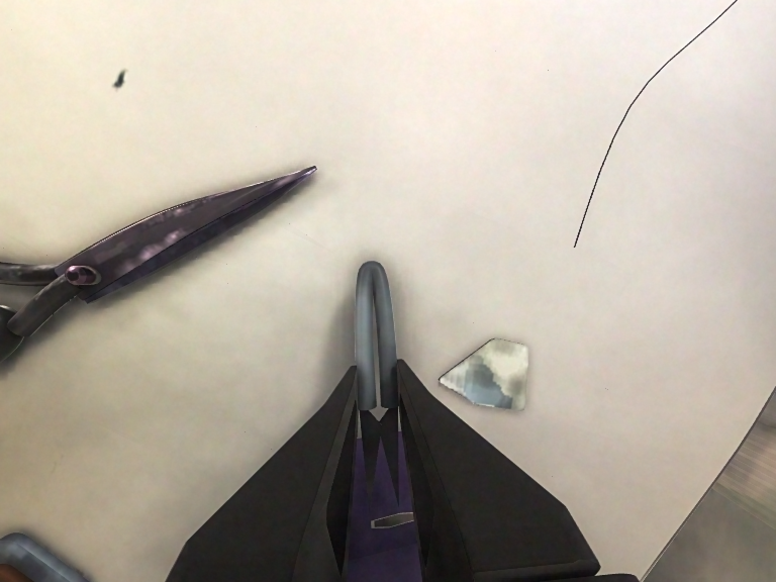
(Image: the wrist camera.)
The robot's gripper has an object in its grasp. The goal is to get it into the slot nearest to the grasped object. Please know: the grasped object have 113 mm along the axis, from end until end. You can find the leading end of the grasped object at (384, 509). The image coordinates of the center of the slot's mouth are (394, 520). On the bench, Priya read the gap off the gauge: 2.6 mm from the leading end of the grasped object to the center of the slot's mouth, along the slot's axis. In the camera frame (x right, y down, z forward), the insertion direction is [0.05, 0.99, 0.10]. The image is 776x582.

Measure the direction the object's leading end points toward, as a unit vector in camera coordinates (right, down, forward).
[0.06, 0.98, -0.18]
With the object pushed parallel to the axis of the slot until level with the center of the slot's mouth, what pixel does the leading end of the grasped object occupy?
(384, 515)
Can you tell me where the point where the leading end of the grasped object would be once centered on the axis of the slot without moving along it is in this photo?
(394, 514)
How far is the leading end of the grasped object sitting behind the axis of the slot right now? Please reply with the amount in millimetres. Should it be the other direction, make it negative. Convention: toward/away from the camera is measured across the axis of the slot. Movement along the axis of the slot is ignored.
2.4
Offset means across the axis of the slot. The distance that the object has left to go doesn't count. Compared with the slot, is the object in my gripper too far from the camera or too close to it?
It's too far from the camera.
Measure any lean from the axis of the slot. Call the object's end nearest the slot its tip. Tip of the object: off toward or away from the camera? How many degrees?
Toward, 16°
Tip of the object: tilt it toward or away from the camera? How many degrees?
Away, 16°
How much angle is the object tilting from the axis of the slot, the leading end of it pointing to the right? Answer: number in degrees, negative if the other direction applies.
0
